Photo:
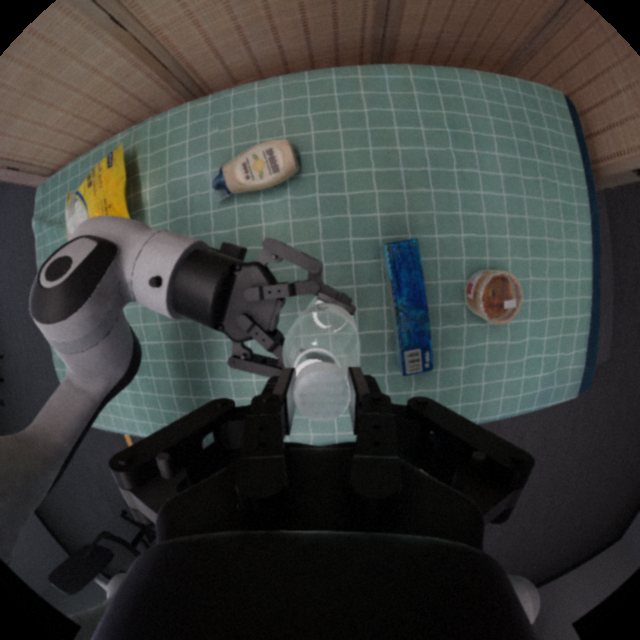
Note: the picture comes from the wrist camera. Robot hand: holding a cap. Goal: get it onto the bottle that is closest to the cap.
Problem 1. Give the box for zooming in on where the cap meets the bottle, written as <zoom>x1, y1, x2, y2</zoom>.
<zoom>260, 310, 370, 420</zoom>
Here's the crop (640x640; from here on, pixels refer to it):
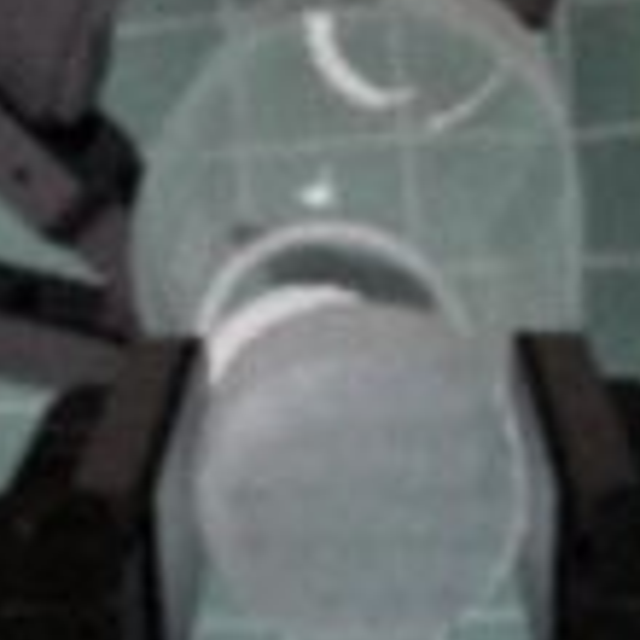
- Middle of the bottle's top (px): [320, 403]
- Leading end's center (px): [359, 447]
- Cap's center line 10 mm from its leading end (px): [359, 492]
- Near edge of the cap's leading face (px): [391, 301]
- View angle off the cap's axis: 24°
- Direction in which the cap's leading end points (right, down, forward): [0.00, -0.19, 0.98]
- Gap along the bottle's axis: 11.0 mm
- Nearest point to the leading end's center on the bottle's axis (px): [308, 448]
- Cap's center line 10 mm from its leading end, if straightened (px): [350, 494]
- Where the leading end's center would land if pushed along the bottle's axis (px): [367, 401]

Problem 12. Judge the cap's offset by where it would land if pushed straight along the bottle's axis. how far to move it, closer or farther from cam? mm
farther, 1.3 mm

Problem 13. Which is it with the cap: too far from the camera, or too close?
Too close to the camera, 1.3 mm.
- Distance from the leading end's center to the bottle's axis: 4.9 mm
